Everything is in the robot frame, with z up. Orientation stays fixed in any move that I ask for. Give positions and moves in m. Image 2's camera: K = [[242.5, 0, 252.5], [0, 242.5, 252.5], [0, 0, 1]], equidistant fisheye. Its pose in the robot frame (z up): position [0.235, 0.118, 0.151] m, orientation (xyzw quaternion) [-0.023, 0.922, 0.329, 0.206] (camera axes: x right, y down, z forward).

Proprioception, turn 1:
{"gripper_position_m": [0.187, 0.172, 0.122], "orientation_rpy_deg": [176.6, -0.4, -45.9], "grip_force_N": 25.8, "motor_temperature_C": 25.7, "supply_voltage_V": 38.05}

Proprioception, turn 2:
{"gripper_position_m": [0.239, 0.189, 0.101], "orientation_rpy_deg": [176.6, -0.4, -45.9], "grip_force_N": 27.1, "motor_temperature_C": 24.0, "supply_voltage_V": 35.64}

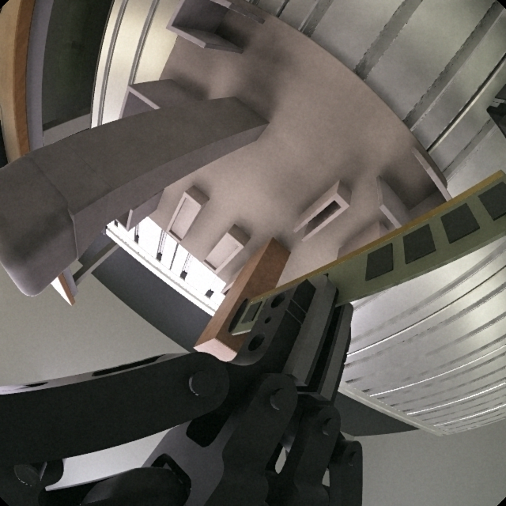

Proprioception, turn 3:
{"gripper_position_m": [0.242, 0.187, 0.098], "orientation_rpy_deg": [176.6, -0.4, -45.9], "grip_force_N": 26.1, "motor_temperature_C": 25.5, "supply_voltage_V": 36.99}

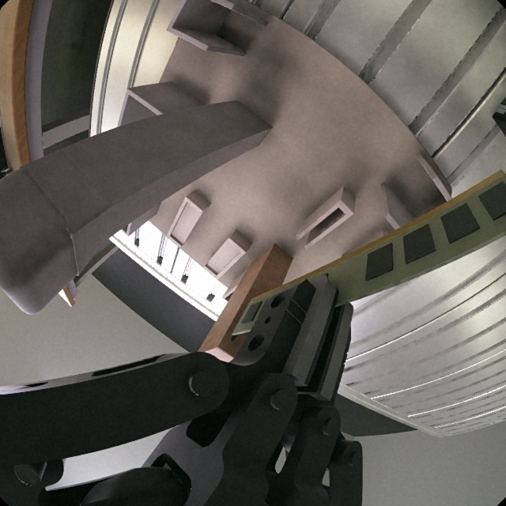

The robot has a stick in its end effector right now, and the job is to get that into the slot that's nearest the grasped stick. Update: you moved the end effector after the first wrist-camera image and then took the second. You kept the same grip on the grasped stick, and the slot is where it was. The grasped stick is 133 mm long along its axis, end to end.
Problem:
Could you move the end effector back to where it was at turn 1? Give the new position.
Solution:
[0.187, 0.172, 0.122]
